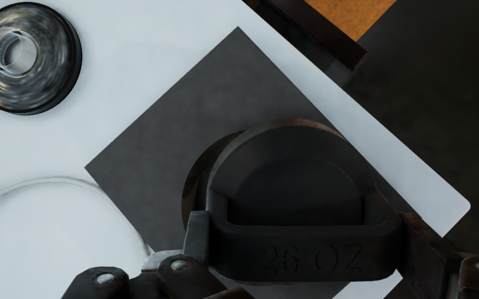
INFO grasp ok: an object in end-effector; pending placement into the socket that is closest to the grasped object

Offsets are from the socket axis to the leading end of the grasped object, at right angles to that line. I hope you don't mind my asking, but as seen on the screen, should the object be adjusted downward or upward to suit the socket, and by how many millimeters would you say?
Downward, 5.3 mm
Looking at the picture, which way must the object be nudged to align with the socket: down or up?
Down
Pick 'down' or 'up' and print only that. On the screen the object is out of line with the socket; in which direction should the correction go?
down
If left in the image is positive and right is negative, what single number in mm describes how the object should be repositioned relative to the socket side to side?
+14.6 mm
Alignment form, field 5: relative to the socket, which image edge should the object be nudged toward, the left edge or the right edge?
Left edge
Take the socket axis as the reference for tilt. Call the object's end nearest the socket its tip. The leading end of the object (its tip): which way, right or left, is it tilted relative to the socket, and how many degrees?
Left, 8°
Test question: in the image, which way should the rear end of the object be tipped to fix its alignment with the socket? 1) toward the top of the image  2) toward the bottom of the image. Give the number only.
1
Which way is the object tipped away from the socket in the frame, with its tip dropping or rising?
rising
